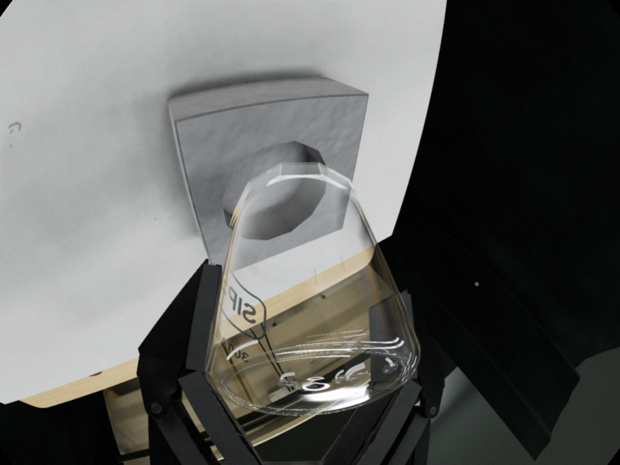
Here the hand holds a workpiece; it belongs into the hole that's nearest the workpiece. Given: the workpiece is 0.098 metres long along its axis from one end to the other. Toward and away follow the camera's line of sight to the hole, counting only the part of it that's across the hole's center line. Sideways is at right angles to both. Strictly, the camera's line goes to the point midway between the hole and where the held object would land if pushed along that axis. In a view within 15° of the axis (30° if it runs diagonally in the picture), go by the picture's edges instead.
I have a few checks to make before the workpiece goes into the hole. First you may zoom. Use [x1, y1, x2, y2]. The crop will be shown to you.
[160, 40, 530, 410]
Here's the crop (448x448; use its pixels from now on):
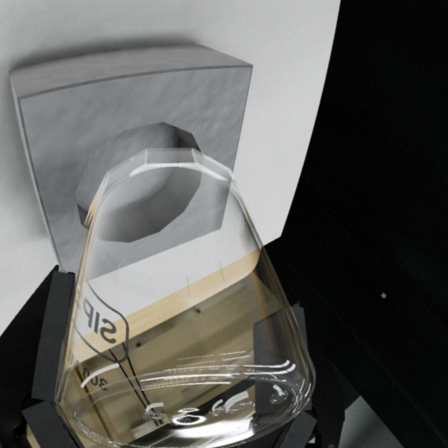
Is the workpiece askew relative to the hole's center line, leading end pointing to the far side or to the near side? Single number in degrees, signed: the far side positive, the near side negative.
22
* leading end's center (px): [169, 221]
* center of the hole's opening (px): [144, 188]
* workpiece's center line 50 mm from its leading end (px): [176, 298]
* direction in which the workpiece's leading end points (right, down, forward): [-0.08, -0.59, 0.81]
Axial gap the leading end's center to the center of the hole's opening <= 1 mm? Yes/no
no
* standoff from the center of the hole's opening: 28.3 mm
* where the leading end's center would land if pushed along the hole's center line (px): [143, 189]
